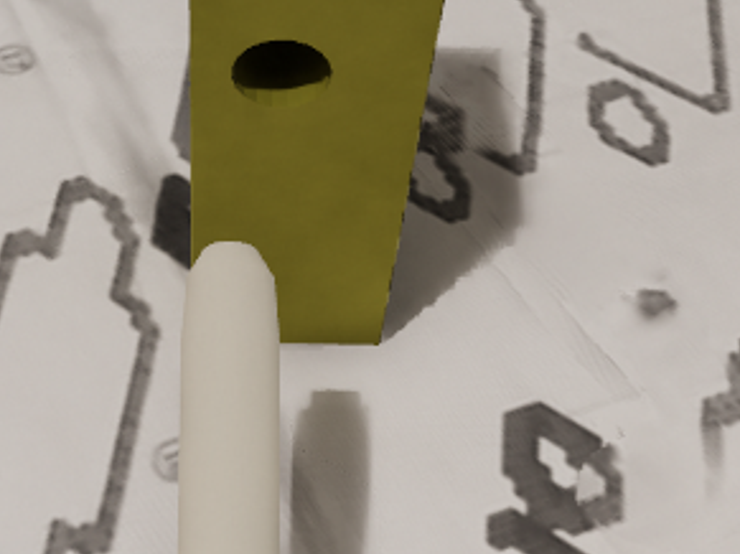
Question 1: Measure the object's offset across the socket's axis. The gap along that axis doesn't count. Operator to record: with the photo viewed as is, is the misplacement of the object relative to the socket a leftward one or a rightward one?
Leftward
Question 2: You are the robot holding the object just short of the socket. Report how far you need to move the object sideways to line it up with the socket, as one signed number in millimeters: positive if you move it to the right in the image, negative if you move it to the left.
+7.2 mm
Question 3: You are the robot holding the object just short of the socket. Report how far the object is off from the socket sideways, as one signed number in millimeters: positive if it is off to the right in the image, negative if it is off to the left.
-7.2 mm
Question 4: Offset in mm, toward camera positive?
-4.2 mm
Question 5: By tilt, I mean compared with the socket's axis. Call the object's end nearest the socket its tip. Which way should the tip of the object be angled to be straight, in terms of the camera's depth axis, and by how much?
Away from the camera, 13°
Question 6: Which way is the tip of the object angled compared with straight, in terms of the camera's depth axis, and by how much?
Toward the camera, 13°
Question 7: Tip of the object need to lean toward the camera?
No
